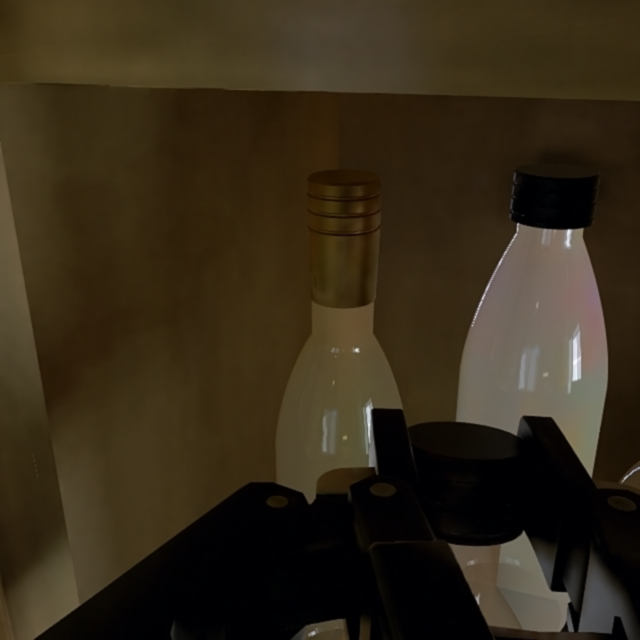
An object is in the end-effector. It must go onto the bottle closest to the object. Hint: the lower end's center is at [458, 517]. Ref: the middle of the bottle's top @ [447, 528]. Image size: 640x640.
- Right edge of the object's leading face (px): [524, 526]
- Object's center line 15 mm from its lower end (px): [462, 455]
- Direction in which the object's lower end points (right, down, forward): [-0.04, 0.99, 0.14]
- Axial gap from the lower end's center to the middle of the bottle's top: 6 mm
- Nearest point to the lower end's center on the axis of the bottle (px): [449, 508]
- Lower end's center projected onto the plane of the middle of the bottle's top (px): [456, 537]
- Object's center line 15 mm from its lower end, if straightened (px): [462, 462]

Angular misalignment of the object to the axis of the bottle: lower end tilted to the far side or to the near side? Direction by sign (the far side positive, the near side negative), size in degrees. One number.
-14

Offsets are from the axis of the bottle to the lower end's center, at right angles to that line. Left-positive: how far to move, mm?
2 mm

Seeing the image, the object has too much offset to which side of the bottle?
The right

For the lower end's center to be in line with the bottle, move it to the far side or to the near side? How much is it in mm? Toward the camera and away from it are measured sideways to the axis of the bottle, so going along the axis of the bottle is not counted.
Far side, 3 mm
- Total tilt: 14°
